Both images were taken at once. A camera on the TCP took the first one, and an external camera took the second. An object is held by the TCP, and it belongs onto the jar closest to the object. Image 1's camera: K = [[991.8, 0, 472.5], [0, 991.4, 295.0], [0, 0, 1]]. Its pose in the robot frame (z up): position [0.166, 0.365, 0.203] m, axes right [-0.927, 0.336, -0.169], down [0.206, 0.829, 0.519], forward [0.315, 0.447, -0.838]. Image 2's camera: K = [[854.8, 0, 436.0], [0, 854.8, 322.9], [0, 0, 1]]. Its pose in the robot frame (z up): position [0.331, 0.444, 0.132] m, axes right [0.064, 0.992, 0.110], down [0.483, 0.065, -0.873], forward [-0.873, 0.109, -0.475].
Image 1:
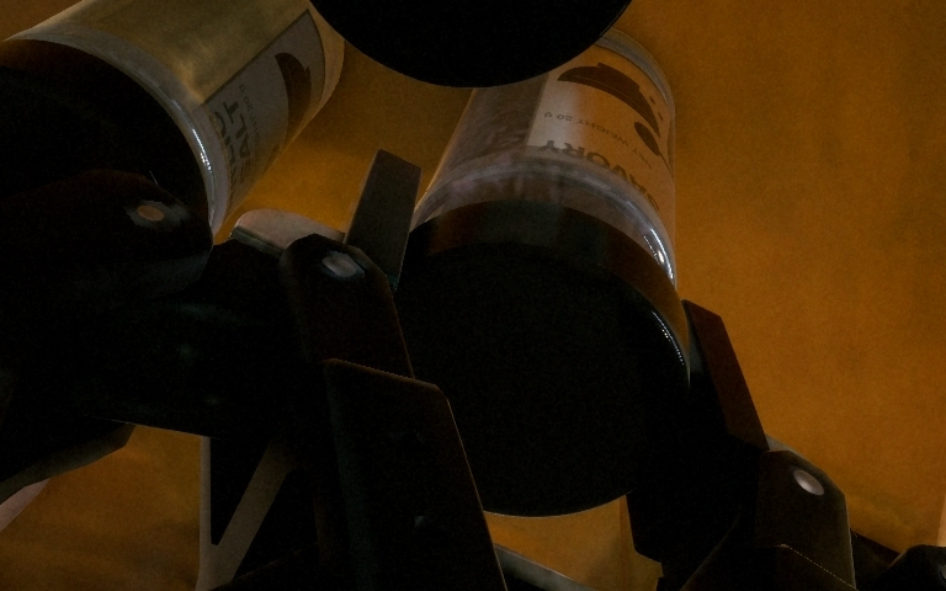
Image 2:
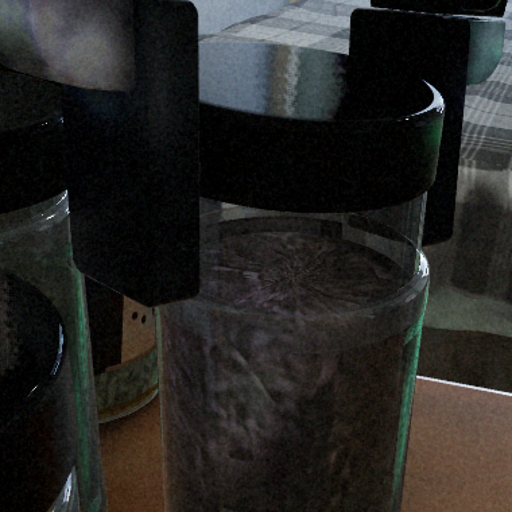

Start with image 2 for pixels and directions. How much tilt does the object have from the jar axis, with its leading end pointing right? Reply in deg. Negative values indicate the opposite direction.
-2
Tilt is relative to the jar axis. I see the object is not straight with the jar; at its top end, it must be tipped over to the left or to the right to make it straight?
It must be tipped to the left.
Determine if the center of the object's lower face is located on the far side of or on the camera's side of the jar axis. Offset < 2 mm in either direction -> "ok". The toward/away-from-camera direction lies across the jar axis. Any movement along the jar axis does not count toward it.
ok
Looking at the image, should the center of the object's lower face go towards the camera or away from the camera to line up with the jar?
towards
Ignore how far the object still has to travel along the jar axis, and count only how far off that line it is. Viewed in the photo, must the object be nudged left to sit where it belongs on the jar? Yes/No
No
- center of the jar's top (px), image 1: [530, 297]
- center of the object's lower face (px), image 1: [523, 342]
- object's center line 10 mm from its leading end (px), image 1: [514, 386]
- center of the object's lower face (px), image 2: [287, 156]
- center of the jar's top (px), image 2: [294, 250]
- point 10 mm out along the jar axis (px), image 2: [296, 191]
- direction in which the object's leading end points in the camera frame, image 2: [-0.15, 0.87, 0.47]
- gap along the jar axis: 14.9 mm
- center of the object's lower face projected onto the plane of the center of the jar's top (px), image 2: [285, 246]
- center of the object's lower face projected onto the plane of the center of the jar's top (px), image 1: [535, 287]
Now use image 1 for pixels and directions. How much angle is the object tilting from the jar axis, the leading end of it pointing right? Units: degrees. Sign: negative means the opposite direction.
-1
